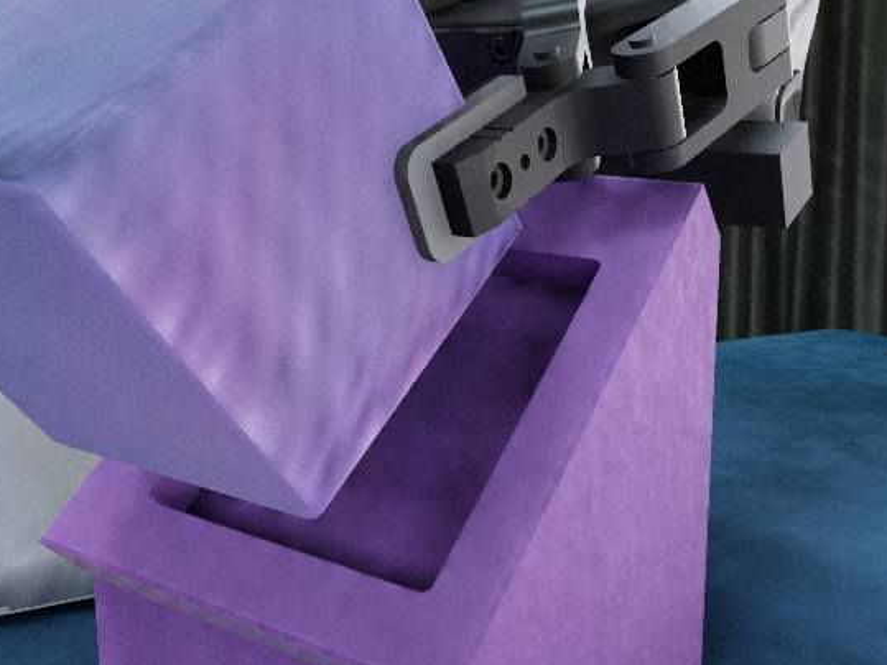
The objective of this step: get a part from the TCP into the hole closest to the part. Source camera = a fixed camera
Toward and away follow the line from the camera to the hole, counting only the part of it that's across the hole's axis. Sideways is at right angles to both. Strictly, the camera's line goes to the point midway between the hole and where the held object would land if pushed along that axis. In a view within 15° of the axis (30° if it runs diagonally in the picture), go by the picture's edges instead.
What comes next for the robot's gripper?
Tilt the part's rear end 4 deg to the left and 4 deg toward the viewer, pivoting on its leading end. Move the part 6 mm to the right and 10 mm toward the viewer. Then push it straight in.
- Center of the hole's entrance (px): (375, 378)
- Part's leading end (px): (297, 336)
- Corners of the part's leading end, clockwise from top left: (282, 206), (526, 228), (319, 525), (59, 448)
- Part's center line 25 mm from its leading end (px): (230, 242)
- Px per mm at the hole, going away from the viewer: 3.4
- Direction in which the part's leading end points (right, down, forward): [0.27, 0.69, 0.68]
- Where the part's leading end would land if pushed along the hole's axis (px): (330, 374)
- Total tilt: 6 deg
